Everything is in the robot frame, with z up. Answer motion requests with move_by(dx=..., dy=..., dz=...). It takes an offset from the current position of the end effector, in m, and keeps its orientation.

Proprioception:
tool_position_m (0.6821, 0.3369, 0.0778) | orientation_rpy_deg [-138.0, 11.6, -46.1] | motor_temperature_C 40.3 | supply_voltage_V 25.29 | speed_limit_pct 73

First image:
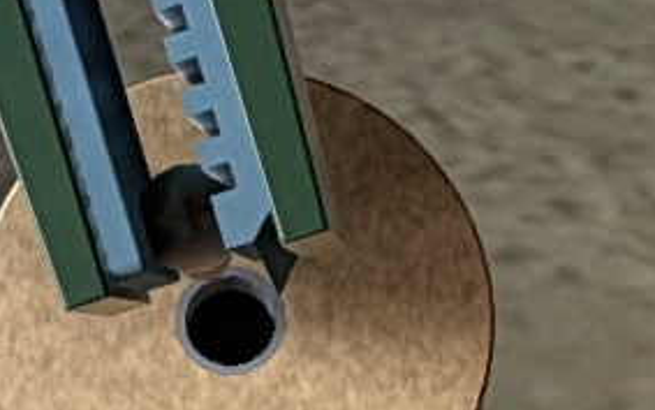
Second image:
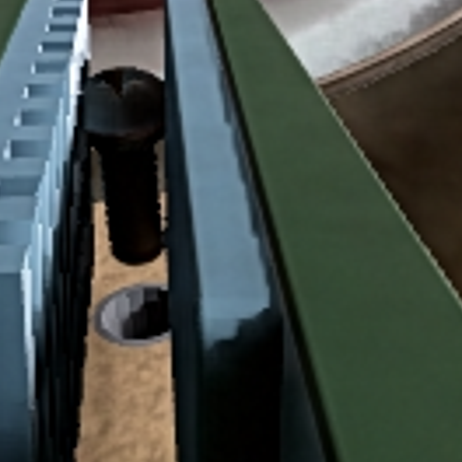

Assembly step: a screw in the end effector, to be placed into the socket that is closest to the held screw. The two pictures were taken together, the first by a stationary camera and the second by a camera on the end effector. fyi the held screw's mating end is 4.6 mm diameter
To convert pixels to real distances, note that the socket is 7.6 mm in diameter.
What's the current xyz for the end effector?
(0.6821, 0.3369, 0.0778)
